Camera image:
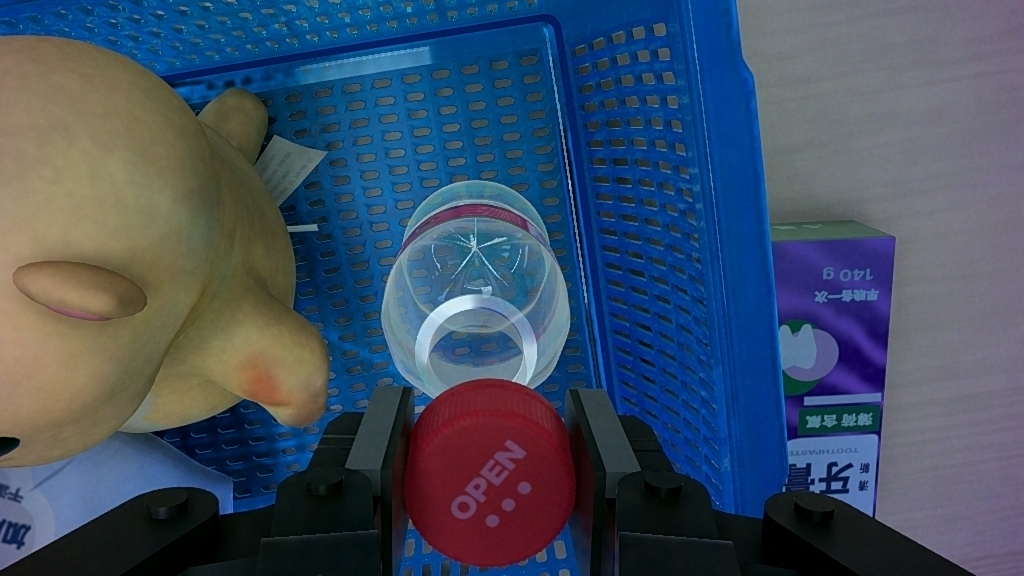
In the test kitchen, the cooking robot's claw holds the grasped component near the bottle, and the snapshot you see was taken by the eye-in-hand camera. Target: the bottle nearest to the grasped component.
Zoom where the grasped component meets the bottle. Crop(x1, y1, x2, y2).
crop(250, 86, 740, 576)
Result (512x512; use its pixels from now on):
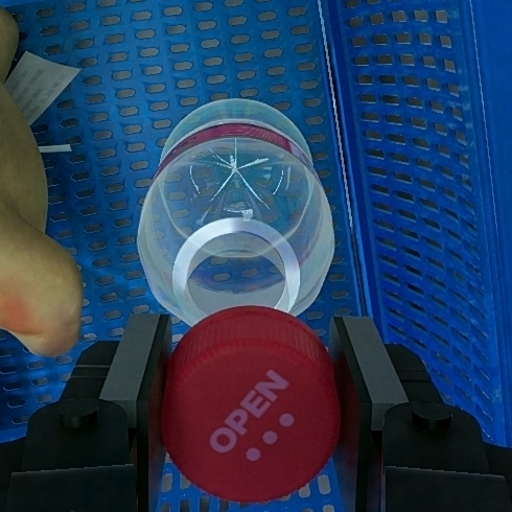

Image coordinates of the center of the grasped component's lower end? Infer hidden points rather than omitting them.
[250, 385]

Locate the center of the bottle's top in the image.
[236, 280]

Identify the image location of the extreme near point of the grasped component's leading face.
[249, 304]

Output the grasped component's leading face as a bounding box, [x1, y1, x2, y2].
[165, 304, 334, 462]

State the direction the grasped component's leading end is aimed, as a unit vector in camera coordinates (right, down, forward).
[-0.03, -0.24, 0.97]

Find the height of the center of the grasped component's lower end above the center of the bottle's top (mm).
73.0 mm

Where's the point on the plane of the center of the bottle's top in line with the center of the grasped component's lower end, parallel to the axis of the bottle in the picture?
[245, 259]

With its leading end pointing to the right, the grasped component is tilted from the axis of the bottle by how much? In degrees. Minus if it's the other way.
0

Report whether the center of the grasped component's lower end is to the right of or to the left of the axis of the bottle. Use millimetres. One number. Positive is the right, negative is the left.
2.4

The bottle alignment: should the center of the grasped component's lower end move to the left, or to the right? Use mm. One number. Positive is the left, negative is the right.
2.4

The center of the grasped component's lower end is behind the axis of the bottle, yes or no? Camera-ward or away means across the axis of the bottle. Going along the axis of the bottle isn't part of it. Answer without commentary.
no

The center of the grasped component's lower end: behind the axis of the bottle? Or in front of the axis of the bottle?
in front
